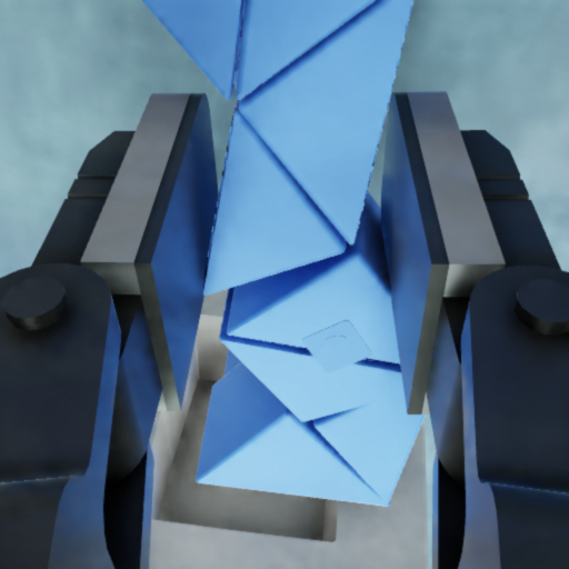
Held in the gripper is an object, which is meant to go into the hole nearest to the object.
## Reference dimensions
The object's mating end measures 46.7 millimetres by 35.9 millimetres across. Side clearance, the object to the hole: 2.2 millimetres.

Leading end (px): (301, 401)
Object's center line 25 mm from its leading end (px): (319, 301)
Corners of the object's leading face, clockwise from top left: (232, 318), (375, 334), (393, 510), (203, 491)
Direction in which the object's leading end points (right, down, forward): [-0.11, 0.80, 0.59]
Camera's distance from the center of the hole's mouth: 15.4 cm
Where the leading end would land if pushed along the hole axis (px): (295, 440)
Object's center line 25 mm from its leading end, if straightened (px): (313, 329)
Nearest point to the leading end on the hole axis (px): (254, 374)

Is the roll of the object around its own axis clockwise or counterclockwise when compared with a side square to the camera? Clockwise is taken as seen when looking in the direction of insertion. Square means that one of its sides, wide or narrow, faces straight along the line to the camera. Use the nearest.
Counterclockwise

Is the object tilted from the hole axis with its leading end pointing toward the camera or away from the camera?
Toward

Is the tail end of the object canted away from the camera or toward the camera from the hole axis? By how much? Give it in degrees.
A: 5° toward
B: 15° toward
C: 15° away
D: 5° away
C

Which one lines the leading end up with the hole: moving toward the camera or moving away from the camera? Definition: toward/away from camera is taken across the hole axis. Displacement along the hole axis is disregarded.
Away

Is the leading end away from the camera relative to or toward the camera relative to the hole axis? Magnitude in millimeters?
4.9 mm toward

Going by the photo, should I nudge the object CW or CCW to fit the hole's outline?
Nudge it 2° CW.
